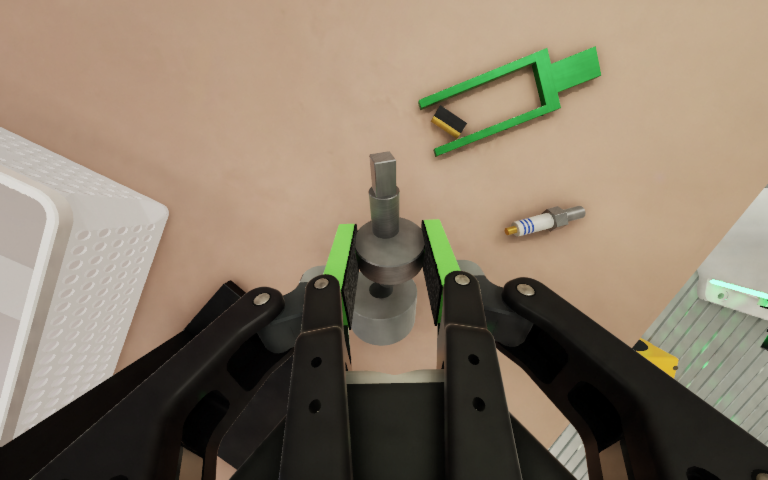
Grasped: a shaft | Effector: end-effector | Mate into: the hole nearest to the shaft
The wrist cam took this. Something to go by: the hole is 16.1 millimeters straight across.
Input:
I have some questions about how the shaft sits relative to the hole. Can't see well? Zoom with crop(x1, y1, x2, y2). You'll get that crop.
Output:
crop(320, 230, 430, 340)
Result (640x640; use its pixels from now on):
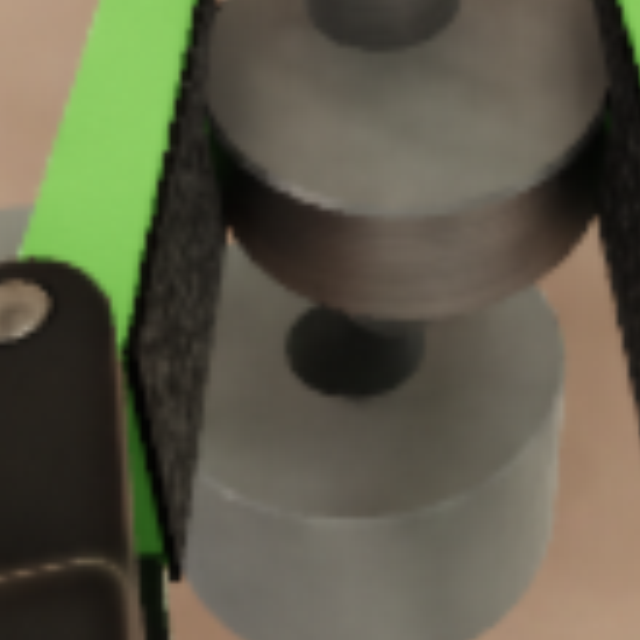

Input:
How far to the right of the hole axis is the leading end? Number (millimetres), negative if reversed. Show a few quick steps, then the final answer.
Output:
Leading end at (396, 293), hole at (355, 344)
Gap along the axis ≈ 7.6 mm
Pushed straight in, it lands at (397, 341)
Its miss has a component of 41.7 px to the right
Scale that way ≈ 8.65 px/mm
Offset = 41.7 / 8.65 = 4.8 mm
Answer: 4.8

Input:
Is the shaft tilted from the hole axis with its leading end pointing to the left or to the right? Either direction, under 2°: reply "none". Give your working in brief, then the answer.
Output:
Leading end at (396, 293)
30 mm back along its center line: (387, 110)
If it were straight, that would be at (391, 75)
The difference has a component of 5.5 px to the left
At about 10.18 px/mm, that's 5.5 / 10.18 = 0.5 mm
Its back end leans asin(0.5 / 30) = 1° that way, so its leading end points to the right
Answer: none

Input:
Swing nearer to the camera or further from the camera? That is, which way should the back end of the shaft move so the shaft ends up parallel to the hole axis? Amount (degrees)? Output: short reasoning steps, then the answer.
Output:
If it were straight, the shaft would be seen about 46° from end-on
It's seen about 36° from end-on
Its back end leans 46 - 36 = 10° nearer to the camera, so its leading end points further from the camera
Answer: 10° further
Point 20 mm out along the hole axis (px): (349, 213)
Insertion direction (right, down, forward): [0.03, 0.82, 0.57]
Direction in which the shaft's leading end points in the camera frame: [0.04, 0.72, 0.70]
